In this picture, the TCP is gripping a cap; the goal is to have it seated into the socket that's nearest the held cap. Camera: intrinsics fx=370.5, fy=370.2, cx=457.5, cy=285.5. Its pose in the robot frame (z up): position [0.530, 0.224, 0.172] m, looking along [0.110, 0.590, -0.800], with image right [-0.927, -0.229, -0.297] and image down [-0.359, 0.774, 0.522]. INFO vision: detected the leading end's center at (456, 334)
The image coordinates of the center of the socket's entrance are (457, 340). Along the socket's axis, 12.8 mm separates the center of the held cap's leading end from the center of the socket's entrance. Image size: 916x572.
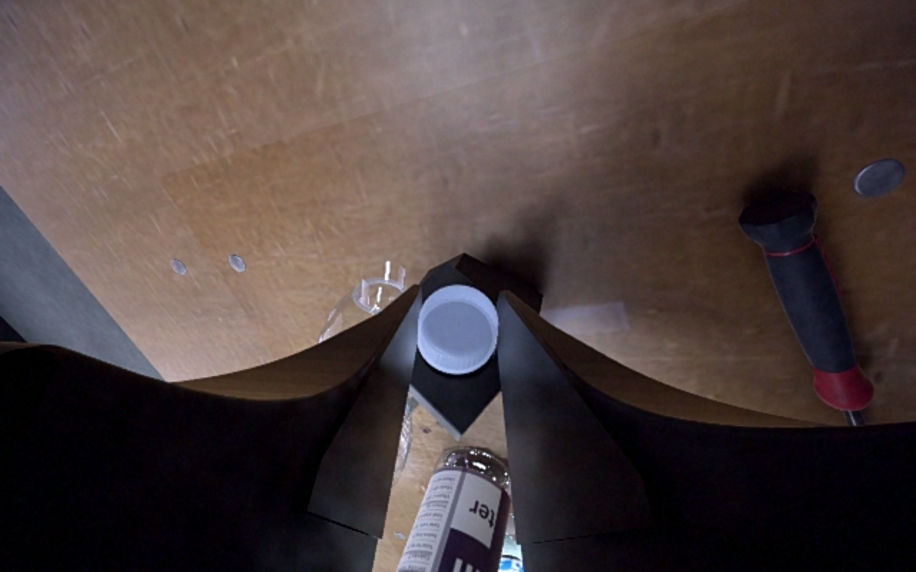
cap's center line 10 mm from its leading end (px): (458, 323)
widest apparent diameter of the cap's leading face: 80 px
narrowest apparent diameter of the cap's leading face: 75 px
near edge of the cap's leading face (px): (449, 373)
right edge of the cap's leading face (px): (495, 341)
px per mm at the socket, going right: 2.6
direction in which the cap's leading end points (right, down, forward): [-0.07, 0.46, 0.88]
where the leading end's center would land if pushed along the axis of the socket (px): (454, 346)
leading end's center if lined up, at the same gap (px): (459, 328)
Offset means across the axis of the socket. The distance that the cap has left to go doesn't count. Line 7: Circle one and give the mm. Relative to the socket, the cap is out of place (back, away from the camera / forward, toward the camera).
Forward, toward the camera, 2 mm
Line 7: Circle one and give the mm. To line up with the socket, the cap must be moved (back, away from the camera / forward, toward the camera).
Back, away from the camera, 2 mm
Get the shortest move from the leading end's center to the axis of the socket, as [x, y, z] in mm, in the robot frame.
[-0.2, -1.1, -2.3]
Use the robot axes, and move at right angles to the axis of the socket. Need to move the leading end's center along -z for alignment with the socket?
yes
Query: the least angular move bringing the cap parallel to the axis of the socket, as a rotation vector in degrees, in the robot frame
[0, 0, 0]
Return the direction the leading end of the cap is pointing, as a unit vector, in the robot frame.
[-0.01, 0.90, -0.45]
